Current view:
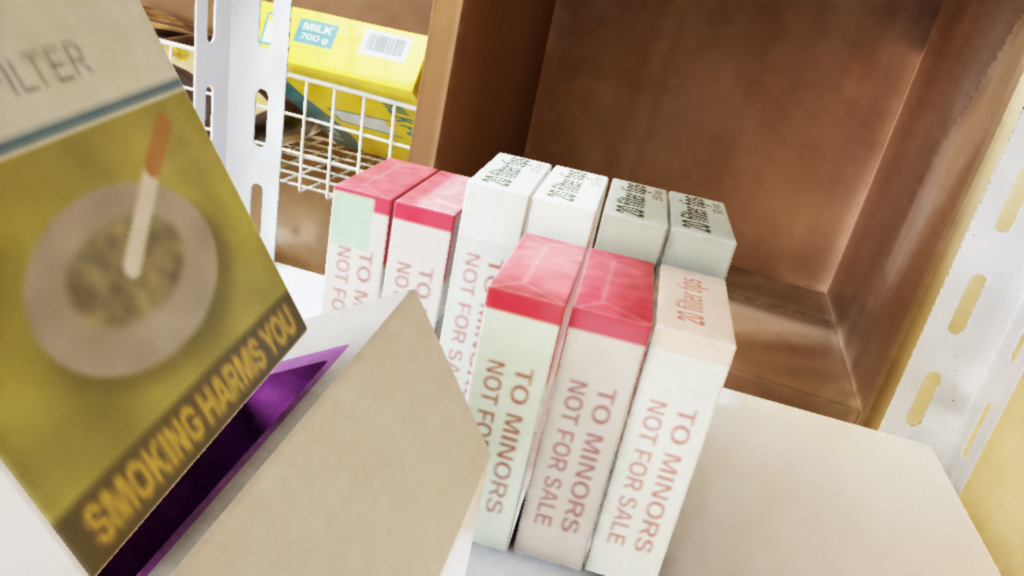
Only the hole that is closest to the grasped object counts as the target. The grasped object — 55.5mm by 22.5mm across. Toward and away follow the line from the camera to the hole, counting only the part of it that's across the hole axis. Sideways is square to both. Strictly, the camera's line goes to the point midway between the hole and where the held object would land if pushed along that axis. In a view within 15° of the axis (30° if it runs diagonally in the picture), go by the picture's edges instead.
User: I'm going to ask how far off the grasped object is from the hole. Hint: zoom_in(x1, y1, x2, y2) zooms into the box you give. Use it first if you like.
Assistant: zoom_in(10, 56, 530, 576)
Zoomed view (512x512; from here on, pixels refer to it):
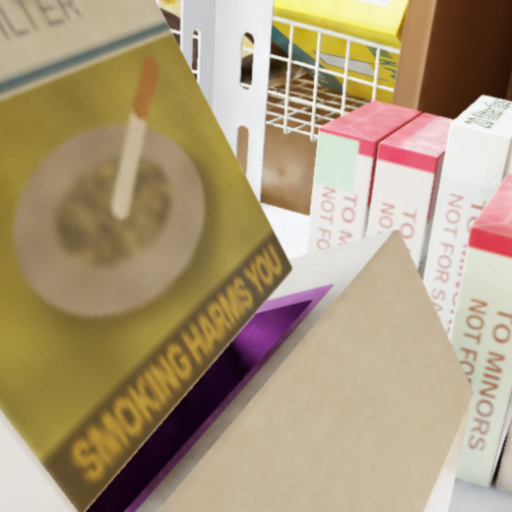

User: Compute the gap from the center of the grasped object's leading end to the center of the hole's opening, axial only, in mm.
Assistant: 7.0 mm

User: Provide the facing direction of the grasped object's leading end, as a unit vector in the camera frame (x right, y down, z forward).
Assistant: [0.33, 0.86, 0.38]

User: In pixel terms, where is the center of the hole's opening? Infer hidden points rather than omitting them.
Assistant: (174, 403)

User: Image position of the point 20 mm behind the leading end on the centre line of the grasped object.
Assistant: (81, 264)

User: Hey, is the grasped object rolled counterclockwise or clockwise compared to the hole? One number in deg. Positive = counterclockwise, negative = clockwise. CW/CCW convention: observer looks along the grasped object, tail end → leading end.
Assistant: 1

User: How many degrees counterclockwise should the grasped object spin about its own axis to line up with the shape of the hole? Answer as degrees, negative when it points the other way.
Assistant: -1

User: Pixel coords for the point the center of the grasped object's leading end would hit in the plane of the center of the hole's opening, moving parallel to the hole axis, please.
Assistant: (177, 414)

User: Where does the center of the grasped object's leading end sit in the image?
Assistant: (154, 377)

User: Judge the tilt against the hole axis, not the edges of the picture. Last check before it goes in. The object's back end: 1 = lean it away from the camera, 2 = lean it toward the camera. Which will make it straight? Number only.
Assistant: 1

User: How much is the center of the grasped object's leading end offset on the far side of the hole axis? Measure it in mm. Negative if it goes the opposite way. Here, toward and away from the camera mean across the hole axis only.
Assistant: -4.9

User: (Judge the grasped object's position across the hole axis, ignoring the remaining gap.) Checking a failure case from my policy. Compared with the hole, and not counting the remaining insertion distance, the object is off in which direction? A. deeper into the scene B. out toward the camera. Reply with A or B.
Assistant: B
